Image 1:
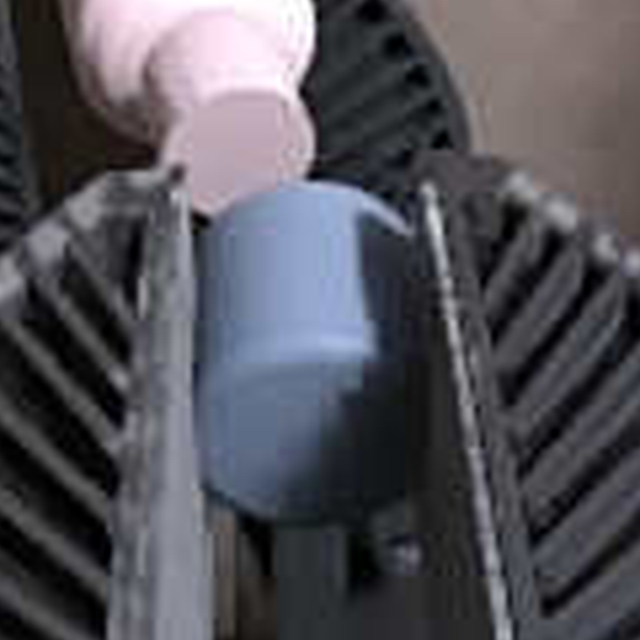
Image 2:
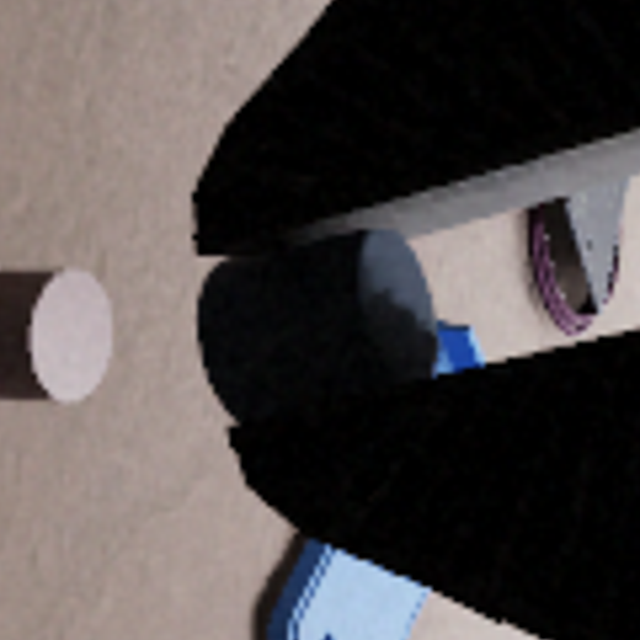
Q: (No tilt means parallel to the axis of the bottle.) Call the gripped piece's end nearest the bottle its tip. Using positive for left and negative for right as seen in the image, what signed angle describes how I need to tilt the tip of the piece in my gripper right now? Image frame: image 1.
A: 12°
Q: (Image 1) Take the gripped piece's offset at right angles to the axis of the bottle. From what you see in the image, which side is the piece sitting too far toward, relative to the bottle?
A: The right
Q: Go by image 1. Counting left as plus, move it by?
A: 1.2 mm
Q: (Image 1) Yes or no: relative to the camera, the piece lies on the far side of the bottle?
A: No
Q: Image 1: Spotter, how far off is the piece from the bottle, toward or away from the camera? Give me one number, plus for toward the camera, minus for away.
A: +1.6 mm
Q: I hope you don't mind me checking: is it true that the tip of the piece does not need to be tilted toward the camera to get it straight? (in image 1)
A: No
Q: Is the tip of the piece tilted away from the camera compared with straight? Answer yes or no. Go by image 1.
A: yes
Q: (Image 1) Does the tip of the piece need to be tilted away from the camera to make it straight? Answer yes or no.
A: no
